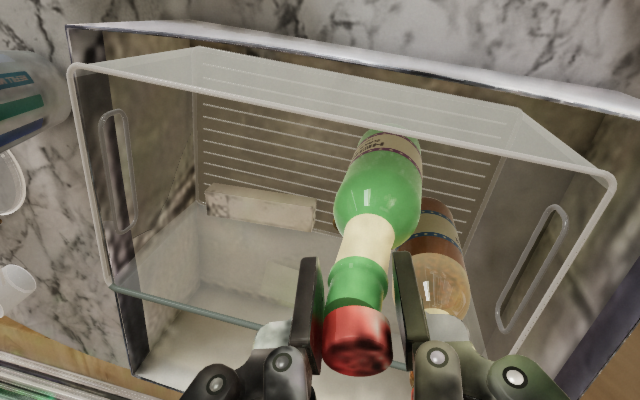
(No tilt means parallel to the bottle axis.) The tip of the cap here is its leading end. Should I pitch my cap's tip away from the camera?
Yes.
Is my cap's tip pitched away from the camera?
No.
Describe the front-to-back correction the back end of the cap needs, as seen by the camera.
Leaning toward the camera
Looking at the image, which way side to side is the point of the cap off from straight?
Left
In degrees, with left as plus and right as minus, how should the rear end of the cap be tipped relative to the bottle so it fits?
+7°
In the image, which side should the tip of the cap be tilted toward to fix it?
Right
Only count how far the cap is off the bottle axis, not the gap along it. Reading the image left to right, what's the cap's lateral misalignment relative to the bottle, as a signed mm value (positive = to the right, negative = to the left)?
+2.2 mm
